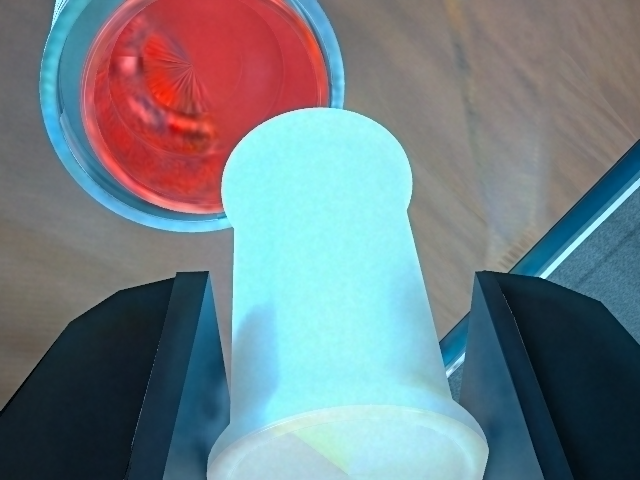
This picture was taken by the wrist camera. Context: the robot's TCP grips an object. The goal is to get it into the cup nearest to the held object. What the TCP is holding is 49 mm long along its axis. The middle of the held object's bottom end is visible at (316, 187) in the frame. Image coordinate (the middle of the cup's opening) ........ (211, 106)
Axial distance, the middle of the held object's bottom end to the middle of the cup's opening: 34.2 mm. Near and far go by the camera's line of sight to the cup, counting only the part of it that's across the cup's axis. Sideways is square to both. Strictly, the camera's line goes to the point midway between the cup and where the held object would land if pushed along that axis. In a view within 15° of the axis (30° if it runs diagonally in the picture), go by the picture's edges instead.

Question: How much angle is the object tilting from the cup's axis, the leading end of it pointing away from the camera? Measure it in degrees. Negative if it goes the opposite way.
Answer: -6
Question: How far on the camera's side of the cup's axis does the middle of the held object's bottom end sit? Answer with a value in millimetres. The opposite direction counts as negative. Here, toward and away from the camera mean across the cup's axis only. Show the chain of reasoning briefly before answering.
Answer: Leading end at (316, 187), cup at (211, 106)
Gap along the axis ≈ 34.2 mm
Pushed straight in, it lands at (268, 109)
Its miss has a component of 28.8 px away from the camera
Scale that way ≈ 4.87 px/mm
Offset = 28.8 / 4.87 = 5.9 mm
So: -5.9
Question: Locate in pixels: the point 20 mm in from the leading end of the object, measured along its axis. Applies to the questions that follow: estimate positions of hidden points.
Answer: (327, 280)
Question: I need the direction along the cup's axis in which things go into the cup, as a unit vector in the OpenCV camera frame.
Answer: [-0.28, -0.51, 0.81]
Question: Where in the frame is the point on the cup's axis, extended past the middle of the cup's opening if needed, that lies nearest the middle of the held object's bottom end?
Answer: (245, 186)
